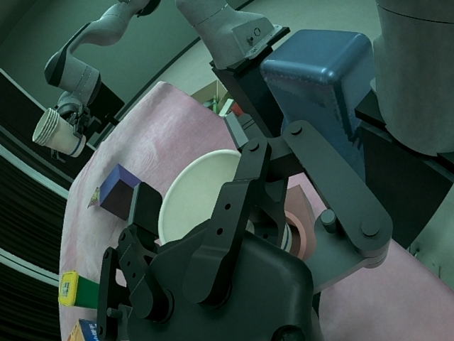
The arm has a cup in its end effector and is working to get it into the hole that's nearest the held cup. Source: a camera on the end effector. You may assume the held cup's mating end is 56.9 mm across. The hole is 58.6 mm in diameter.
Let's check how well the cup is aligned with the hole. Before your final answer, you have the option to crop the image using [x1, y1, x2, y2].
[140, 150, 320, 330]
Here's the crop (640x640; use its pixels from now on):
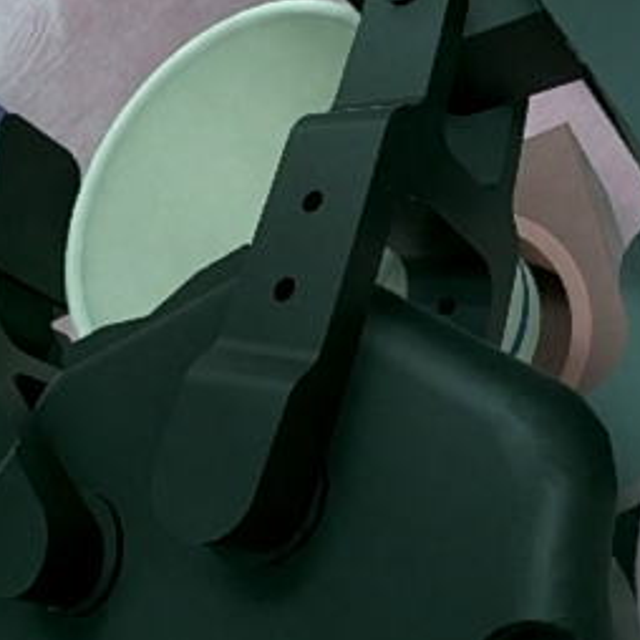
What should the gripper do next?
Shift the cup 2.3 mm to the right and 1.0 mm toward the bottom of the picture. Then guide it straight in.
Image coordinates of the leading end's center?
[439, 328]
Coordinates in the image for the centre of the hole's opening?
[456, 335]
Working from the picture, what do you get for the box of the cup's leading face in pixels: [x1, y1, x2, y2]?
[347, 229, 540, 432]
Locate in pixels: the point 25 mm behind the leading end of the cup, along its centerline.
[390, 297]
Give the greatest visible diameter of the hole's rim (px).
237
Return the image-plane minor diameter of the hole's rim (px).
207
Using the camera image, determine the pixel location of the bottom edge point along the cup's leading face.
[445, 431]
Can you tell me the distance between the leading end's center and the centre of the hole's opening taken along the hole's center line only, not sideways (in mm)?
5.2
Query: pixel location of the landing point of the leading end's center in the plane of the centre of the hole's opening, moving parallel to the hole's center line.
[447, 333]
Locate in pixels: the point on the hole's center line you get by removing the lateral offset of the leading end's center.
[448, 330]
